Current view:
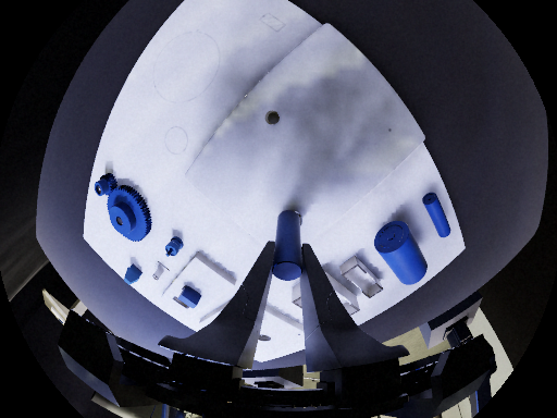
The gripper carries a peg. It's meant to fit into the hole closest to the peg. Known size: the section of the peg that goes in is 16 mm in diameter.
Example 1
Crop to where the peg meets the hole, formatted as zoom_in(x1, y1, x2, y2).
zoom_in(240, 190, 350, 300)
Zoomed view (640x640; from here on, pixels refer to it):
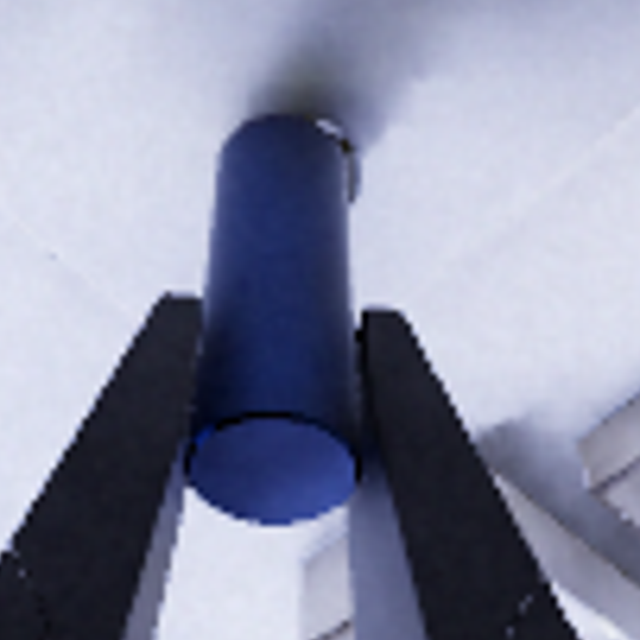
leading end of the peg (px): [281, 167]
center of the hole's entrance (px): [294, 176]
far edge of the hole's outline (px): [291, 234]
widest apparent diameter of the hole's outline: 134 px
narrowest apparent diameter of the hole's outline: 117 px
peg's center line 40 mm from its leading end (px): [272, 400]
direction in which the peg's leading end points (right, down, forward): [0.06, -0.52, 0.85]
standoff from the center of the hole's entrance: 2 mm
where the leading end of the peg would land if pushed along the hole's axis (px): [281, 161]
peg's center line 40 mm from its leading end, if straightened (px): [271, 367]
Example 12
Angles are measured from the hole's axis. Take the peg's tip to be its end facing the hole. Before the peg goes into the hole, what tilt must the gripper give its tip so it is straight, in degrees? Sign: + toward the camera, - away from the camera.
-6°
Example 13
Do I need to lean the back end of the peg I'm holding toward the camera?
Yes.
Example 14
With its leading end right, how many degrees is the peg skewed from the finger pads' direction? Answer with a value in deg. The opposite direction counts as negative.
1
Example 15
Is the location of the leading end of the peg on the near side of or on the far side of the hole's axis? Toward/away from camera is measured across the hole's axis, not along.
near side
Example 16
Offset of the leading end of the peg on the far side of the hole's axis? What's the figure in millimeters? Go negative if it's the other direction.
-2
